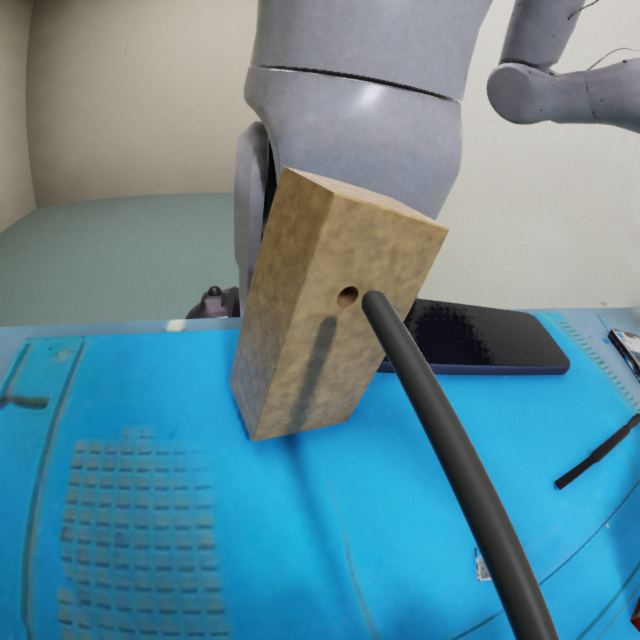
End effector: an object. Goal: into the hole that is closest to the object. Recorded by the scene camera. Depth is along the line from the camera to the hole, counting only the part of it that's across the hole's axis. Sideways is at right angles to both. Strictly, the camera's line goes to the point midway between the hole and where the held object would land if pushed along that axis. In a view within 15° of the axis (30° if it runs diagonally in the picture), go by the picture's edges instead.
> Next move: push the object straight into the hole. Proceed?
No. Swing the object's back end 12° toward the top of the picture and 3° to the far side, pivoting on its leading end. Move the object 0.44 cm toward the bottom of the picture and 1.00 cm to the far side. Then guide it straight in.
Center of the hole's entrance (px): (347, 297)
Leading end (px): (369, 294)
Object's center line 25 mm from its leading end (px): (418, 381)
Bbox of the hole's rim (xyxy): [336, 286, 358, 307]
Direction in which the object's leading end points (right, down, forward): [-0.27, -0.70, 0.66]
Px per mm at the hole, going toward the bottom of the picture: 3.5
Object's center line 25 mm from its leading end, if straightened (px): (441, 366)
